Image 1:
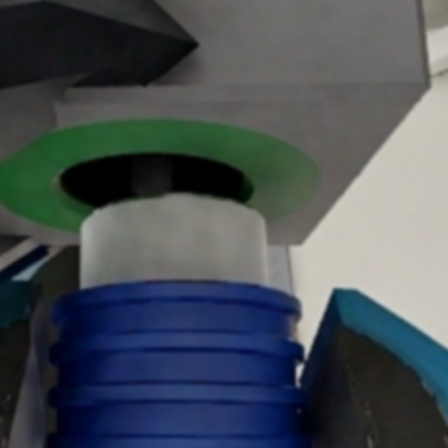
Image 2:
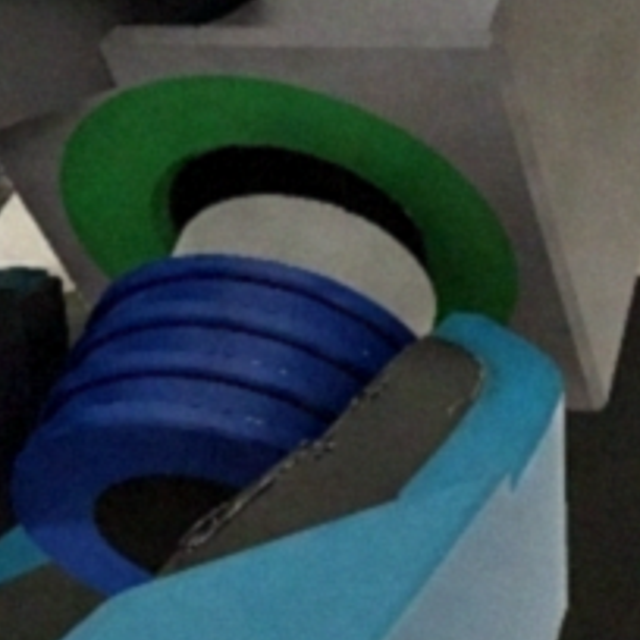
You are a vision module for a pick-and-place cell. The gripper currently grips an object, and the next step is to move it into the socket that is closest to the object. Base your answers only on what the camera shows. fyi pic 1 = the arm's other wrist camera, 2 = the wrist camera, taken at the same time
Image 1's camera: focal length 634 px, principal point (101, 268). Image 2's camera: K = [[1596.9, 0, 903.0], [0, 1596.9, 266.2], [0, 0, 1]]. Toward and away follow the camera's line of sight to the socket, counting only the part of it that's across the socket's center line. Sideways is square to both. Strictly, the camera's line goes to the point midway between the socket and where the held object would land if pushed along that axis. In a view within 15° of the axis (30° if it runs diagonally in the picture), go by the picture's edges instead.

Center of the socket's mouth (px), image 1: (149, 193)
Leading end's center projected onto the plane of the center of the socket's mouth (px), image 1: (171, 193)
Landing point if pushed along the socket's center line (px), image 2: (323, 247)
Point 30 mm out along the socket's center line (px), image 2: (214, 431)
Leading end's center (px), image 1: (171, 224)
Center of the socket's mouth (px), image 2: (293, 244)
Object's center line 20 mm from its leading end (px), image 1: (173, 336)
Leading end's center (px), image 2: (310, 279)
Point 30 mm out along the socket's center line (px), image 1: (149, 361)

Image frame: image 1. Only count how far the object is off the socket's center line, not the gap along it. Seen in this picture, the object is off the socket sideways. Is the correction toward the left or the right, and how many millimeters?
Toward the left, 3.9 mm
